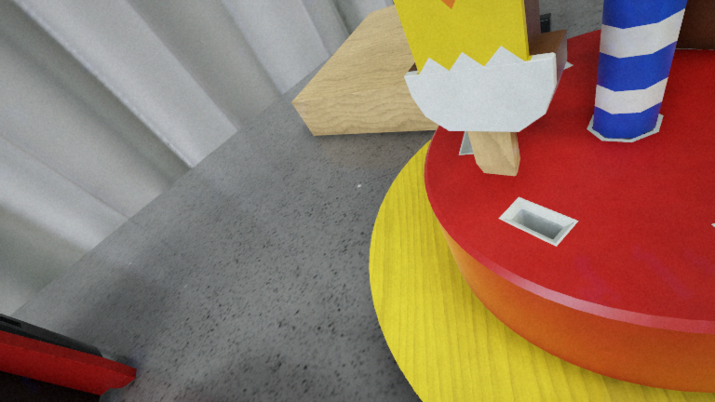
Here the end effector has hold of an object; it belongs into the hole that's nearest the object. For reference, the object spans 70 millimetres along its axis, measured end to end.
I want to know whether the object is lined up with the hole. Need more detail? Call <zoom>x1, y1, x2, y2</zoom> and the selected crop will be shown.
<zoom>360, 10, 630, 280</zoom>
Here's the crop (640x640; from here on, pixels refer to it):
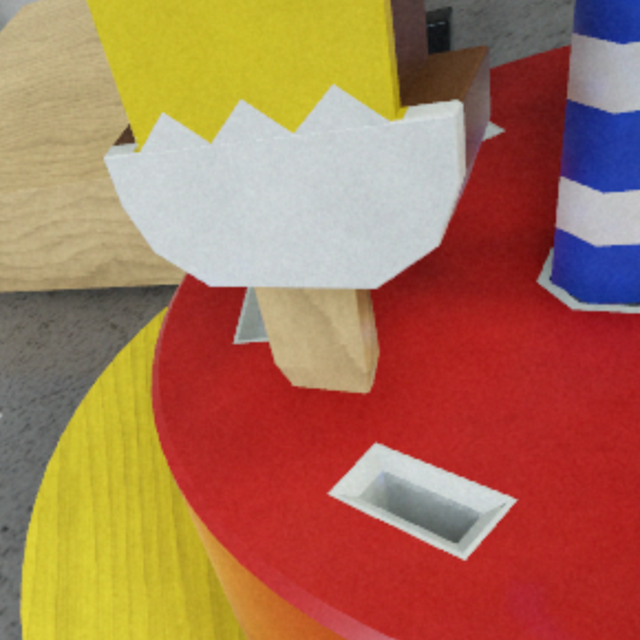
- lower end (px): (331, 386)
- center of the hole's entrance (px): (416, 496)
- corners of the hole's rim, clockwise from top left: (378, 453), (498, 502), (460, 546), (343, 491)
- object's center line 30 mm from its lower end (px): (271, 108)
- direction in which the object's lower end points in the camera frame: [0.44, 0.63, 0.64]
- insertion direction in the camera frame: [0.43, 0.63, 0.64]
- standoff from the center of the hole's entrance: 9.2 mm
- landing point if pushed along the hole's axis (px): (343, 445)
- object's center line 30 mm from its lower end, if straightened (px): (276, 105)
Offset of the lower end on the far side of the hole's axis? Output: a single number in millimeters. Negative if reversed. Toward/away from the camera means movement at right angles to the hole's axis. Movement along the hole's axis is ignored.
7.8
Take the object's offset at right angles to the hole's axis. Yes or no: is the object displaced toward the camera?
No
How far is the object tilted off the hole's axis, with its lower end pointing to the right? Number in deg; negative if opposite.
0.8
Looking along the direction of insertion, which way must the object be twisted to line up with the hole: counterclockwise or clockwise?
clockwise
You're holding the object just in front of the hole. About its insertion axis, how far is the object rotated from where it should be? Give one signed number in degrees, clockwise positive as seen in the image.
-17.3°
